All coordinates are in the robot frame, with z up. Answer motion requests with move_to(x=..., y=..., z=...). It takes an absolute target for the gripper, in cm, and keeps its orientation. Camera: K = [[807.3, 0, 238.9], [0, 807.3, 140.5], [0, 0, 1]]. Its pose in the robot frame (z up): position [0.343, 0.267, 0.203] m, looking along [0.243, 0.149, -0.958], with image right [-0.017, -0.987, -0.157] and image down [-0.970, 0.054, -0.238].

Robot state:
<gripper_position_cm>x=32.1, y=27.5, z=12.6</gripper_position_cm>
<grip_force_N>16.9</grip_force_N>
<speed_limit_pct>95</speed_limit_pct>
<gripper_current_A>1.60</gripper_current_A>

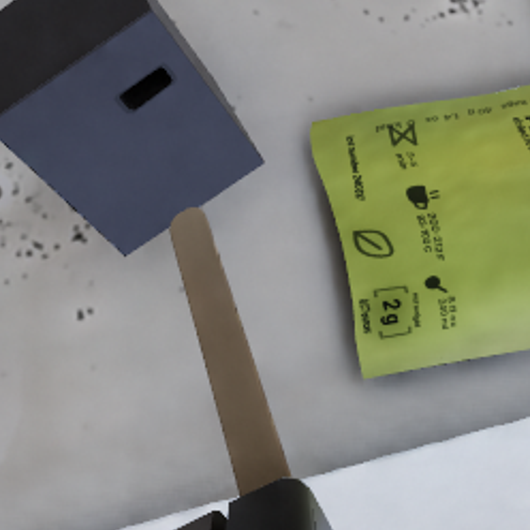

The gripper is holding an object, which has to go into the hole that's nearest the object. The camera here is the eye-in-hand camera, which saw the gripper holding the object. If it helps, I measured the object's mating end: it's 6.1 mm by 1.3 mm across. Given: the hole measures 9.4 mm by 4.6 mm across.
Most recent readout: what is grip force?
16.9 N

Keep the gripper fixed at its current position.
move_to(x=32.1, y=27.5, z=12.6)

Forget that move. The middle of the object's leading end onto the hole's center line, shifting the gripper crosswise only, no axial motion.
move_to(x=32.2, y=27.2, z=12.5)
